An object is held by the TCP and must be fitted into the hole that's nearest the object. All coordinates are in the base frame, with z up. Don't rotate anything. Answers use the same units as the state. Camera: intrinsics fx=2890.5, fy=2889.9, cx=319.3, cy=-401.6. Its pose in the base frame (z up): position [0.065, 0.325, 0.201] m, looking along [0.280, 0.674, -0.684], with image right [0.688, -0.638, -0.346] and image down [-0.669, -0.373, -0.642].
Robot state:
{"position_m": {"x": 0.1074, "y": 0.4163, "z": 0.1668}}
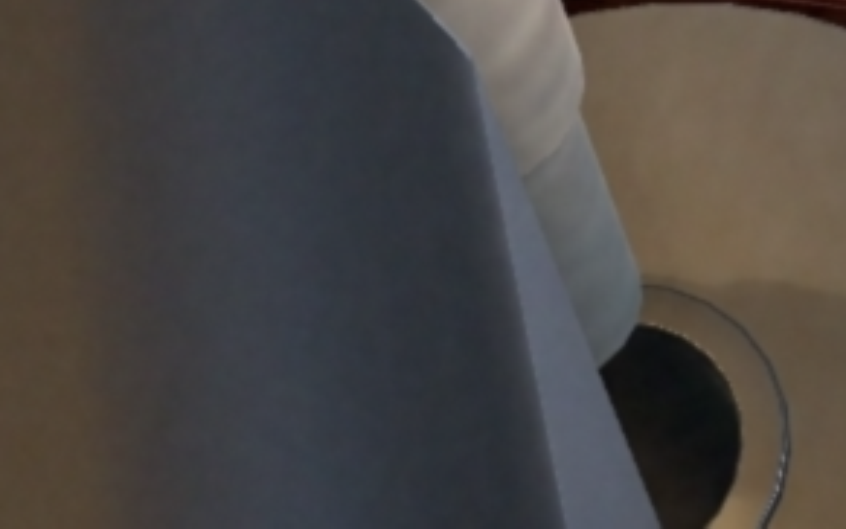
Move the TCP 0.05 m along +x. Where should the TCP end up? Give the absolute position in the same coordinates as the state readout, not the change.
{"x": 0.1574, "y": 0.4163, "z": 0.1668}

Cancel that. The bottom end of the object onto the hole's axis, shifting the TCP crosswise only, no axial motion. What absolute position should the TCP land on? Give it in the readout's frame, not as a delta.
{"x": 0.1042, "y": 0.4101, "z": 0.1668}
